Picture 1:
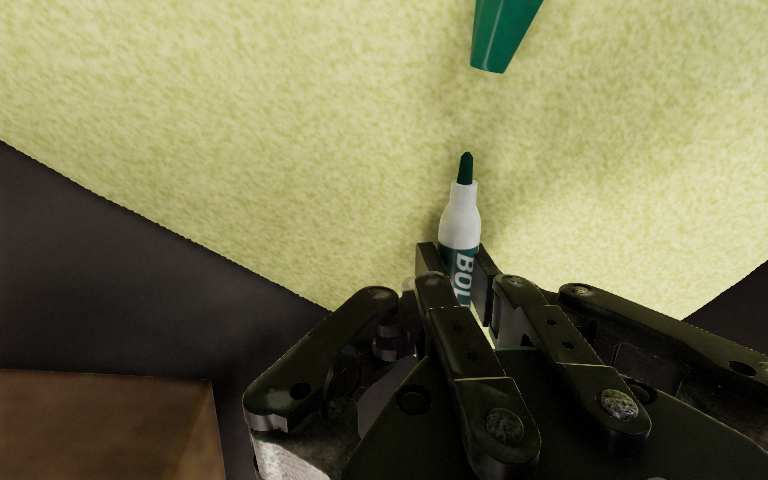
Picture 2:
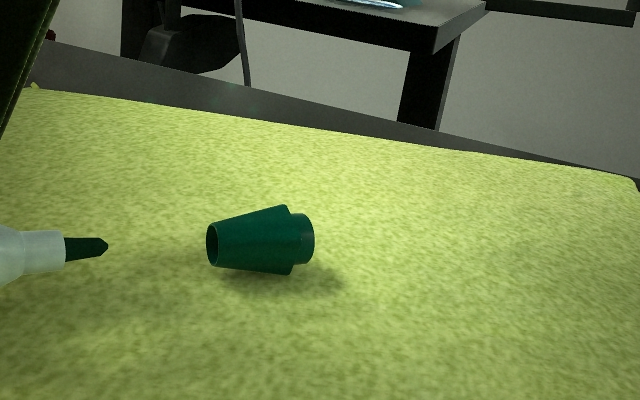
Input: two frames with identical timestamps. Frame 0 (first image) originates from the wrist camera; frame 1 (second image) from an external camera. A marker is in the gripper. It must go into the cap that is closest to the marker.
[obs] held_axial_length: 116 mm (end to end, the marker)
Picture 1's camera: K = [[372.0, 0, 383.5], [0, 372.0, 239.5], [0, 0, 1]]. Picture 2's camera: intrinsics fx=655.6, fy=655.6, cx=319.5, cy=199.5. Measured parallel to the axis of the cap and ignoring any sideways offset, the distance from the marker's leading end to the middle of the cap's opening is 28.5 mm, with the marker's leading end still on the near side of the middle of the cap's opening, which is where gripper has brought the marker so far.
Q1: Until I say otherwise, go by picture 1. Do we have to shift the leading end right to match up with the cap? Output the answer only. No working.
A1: no
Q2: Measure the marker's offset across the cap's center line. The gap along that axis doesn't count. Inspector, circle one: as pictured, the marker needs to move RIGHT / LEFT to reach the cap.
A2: Left
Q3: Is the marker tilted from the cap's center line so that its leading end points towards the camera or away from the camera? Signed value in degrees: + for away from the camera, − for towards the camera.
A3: 1
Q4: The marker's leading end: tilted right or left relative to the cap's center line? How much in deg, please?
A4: 11 degrees left
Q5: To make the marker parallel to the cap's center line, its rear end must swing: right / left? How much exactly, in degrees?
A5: 11 degrees left
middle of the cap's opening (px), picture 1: (486, 69)
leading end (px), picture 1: (467, 152)
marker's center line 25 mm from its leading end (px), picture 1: (461, 212)
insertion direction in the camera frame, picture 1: [0.18, -0.83, -0.52]
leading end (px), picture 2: (107, 246)
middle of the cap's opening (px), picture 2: (212, 244)
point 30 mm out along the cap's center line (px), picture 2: (100, 252)
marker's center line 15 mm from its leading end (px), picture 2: (46, 251)
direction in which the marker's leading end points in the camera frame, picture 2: [0.78, -0.04, 0.62]
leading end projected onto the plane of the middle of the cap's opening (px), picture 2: (214, 239)
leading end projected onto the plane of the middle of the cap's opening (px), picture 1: (492, 71)
